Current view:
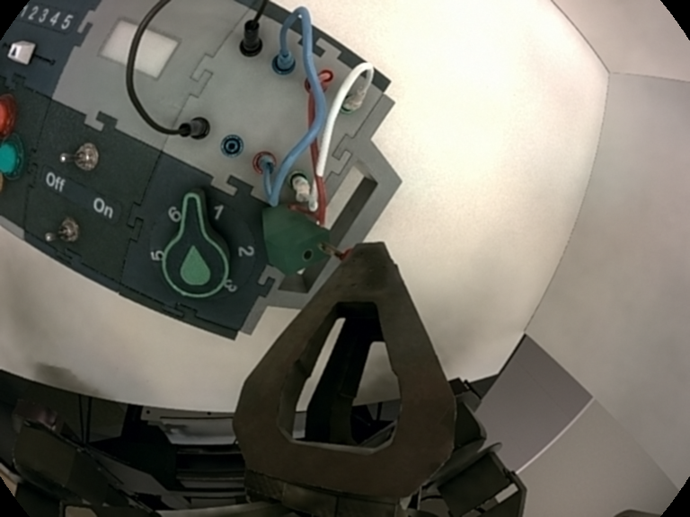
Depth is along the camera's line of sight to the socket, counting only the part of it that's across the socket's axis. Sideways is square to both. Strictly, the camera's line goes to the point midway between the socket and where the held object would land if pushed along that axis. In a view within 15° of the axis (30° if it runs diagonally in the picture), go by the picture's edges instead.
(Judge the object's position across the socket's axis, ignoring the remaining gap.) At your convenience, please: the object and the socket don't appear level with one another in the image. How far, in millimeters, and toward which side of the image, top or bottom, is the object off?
Toward the top, 7 mm
